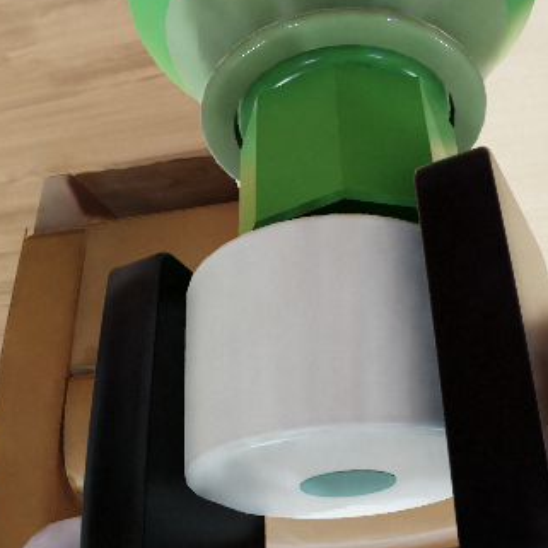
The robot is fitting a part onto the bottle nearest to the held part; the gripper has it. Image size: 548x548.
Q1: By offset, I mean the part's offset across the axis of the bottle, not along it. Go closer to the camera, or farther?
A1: Closer.
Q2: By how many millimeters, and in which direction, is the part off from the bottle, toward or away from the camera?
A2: 2 mm away from the camera
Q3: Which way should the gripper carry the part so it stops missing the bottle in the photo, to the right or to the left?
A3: It should carry it to the right.
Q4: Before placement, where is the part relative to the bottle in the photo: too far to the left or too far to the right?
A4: It's too far to the left.
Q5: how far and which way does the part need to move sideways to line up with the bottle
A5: 3 mm right
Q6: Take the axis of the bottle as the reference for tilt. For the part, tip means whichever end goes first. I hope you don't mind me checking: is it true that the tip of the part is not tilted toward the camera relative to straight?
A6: No
